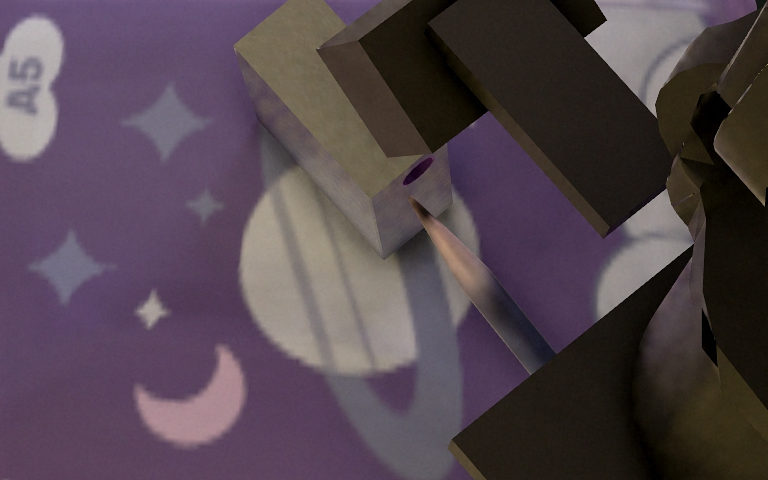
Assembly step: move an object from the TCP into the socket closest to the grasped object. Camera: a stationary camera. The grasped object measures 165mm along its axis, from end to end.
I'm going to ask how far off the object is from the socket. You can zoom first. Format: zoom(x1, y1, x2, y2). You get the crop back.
zoom(330, 130, 510, 310)
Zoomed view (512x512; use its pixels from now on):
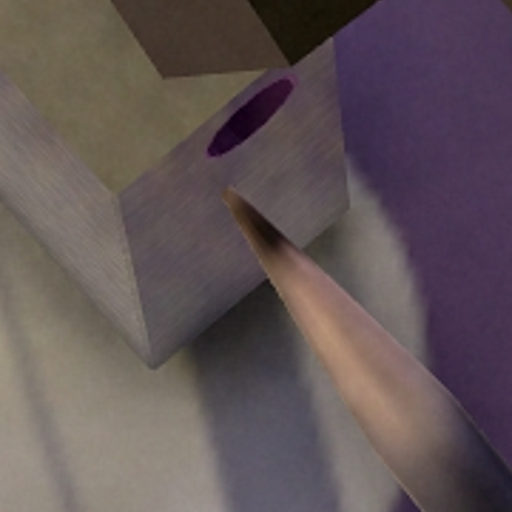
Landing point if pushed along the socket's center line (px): (197, 158)
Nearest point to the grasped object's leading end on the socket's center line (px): (279, 148)
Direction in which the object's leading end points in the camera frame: [-0.63, -0.78, 0.05]

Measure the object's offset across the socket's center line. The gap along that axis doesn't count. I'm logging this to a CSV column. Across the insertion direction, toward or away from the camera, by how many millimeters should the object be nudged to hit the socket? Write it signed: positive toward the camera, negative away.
-1.8

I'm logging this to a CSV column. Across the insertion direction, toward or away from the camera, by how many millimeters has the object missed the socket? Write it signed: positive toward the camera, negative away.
1.8
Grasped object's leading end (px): (225, 189)
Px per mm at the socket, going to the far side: 3.3
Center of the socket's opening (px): (251, 117)
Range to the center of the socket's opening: 54.0 cm

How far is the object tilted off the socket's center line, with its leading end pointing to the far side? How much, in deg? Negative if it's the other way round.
-11

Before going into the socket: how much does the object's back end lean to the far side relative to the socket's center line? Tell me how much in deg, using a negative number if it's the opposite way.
11
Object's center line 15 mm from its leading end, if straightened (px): (358, 336)

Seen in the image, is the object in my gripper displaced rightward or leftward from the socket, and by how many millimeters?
Leftward, 5.0 mm

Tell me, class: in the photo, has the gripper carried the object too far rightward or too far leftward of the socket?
It has carried it too far leftward.

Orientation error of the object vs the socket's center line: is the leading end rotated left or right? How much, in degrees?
3° right

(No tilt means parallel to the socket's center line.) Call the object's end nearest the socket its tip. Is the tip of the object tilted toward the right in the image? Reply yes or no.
yes
